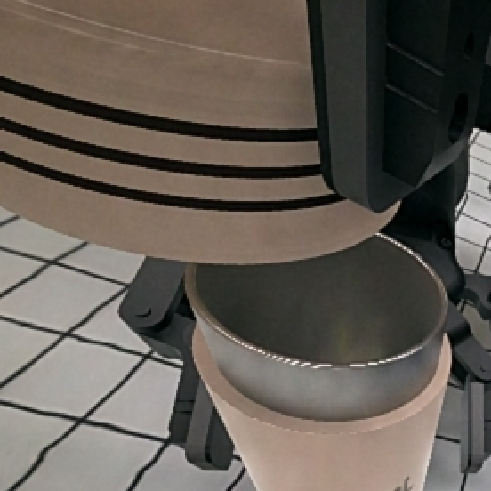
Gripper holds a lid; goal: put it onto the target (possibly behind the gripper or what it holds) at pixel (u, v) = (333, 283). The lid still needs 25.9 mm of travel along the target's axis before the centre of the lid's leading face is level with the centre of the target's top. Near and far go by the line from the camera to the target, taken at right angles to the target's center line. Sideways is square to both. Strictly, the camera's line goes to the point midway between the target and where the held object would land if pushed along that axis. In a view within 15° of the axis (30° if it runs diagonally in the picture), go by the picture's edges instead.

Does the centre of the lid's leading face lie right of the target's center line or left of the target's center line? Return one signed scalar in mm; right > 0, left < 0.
-16.6
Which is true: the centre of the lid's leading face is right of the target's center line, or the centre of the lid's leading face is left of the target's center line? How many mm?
16.6 mm left
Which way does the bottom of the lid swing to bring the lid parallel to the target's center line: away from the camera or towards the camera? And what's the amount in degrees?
2° towards
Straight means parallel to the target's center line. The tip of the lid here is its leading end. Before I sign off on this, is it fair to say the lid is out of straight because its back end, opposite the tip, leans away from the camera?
No
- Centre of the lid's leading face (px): (214, 145)
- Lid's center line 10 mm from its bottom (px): (194, 79)
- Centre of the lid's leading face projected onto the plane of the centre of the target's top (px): (247, 266)
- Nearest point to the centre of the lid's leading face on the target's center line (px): (324, 175)
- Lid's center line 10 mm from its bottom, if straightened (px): (196, 79)
